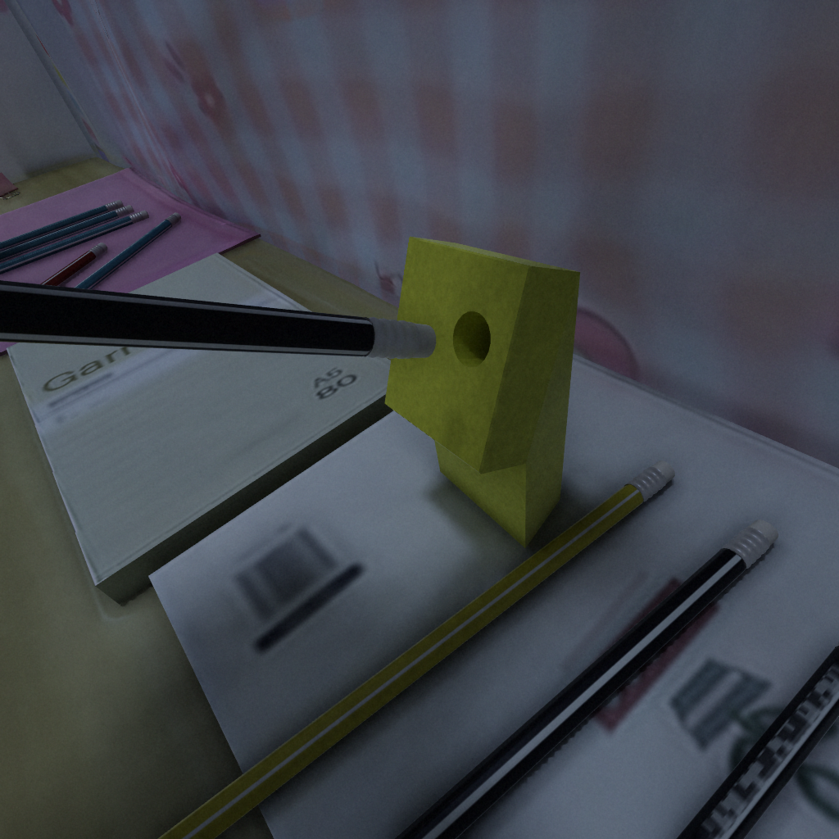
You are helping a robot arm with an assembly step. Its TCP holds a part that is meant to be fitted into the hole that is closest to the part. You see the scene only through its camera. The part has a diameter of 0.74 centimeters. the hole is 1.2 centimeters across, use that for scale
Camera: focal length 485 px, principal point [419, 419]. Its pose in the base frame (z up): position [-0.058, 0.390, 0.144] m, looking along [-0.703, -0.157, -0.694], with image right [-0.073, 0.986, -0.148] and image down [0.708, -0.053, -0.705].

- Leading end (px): [427, 341]
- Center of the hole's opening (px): [470, 339]
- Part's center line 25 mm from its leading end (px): [315, 333]
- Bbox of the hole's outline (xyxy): [452, 311, 490, 367]
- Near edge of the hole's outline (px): [490, 339]
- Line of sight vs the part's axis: 50.4 degrees
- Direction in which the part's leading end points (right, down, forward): [0.78, -0.05, 0.62]
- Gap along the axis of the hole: 11.9 mm
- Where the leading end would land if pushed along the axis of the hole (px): [471, 341]

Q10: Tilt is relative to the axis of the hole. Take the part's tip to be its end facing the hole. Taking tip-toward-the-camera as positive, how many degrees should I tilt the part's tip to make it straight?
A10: 2.1 degrees

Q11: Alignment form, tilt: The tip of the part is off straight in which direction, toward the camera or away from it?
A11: The tip is off straight by 2.1° away from the camera.

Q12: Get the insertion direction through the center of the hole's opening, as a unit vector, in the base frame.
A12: [-0.55, 0.71, -0.45]

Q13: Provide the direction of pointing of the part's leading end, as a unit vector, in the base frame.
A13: [-0.53, 0.67, -0.52]

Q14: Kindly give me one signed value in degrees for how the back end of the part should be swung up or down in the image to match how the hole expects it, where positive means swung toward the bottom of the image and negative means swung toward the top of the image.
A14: +3.7°

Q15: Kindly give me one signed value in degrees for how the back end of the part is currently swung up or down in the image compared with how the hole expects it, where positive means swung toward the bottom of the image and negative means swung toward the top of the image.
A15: -3.7°

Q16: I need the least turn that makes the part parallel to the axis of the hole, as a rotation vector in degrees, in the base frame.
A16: [3, 2, 0]
